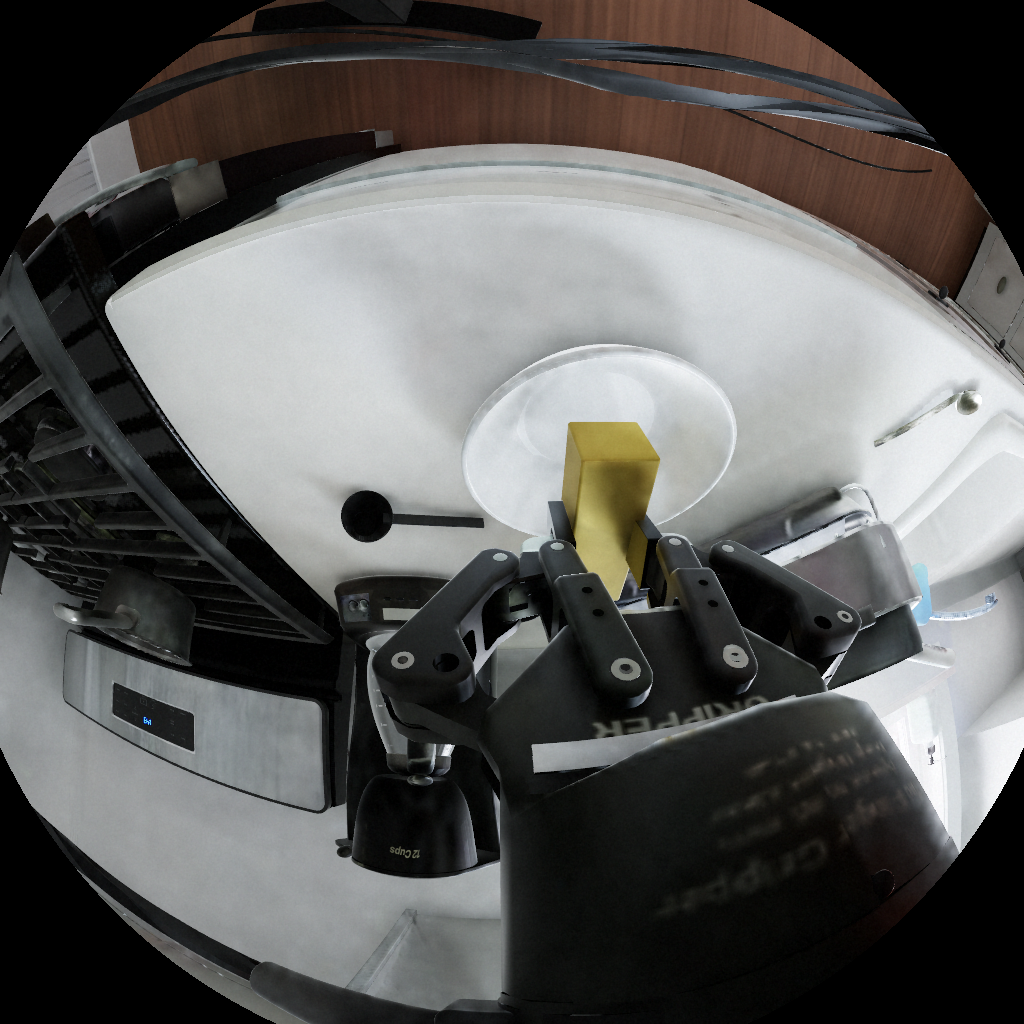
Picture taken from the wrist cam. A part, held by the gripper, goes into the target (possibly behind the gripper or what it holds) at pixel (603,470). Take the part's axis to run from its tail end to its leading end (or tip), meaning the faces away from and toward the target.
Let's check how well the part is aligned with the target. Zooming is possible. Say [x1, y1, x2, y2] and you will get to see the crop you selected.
[270, 210, 750, 690]
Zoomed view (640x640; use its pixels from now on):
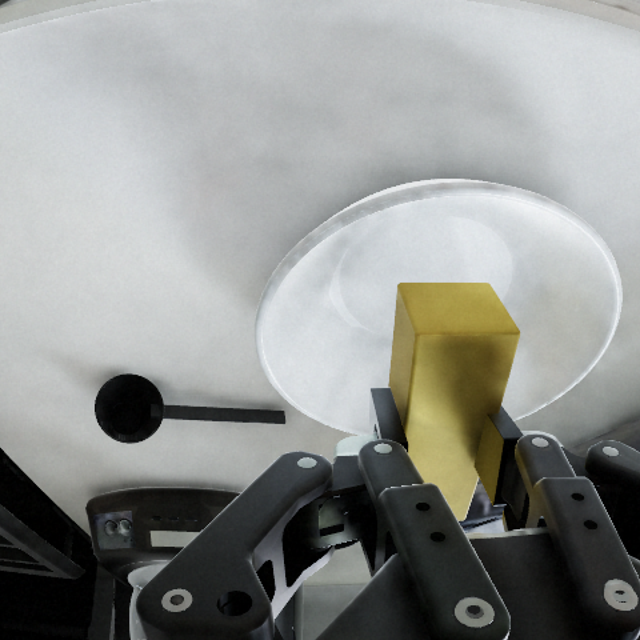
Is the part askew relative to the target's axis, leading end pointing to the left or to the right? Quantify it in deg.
Left, 4°
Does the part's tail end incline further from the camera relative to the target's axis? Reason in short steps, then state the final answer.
If it were straight, the part would be seen about 56° from end-on
It's seen about 42° from end-on
Its tail end leans 56 - 42 = 14° nearer to the camera, so its leading end points further from the camera
So: No
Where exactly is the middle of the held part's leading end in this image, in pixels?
(428, 388)
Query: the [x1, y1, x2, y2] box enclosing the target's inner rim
[265, 197, 609, 437]
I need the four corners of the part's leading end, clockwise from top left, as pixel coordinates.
(396, 279), (490, 281), (449, 467), (379, 470)
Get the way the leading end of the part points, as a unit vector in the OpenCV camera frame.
[-0.02, -0.67, 0.74]
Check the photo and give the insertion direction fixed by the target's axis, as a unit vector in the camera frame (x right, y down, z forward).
[-0.02, -0.83, 0.56]
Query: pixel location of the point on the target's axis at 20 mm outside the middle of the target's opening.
(453, 393)
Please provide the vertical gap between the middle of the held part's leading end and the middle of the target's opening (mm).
16.7 mm
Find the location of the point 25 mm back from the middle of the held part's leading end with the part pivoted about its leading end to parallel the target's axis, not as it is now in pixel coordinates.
(439, 453)
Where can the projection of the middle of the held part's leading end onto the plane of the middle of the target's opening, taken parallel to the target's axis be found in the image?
(422, 351)
